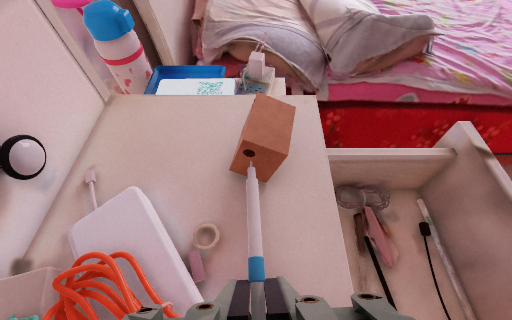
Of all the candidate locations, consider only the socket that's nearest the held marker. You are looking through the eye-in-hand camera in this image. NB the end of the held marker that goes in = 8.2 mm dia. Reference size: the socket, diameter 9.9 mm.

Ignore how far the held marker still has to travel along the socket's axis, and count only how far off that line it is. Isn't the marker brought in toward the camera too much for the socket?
Yes
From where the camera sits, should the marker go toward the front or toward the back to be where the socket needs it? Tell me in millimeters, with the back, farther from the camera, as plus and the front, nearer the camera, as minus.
+4 mm
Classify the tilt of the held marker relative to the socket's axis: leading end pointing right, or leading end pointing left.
Left
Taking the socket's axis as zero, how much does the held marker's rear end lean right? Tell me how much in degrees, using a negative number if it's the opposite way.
+14.8
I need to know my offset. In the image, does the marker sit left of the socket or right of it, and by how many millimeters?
Right of it, 3 mm
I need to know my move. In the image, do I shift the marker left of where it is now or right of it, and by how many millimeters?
Left of it, 3 mm
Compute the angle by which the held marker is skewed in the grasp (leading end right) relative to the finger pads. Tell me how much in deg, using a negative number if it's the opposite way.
0.0
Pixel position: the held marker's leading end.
(251, 161)
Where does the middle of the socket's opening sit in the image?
(249, 153)
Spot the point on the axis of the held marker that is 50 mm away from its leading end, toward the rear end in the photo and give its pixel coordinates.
(254, 229)
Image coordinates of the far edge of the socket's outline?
(248, 156)
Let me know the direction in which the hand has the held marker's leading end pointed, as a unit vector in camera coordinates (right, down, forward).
[-0.05, -0.83, 0.55]
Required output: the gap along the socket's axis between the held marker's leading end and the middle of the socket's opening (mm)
9 mm
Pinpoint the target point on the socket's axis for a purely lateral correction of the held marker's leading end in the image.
(246, 163)
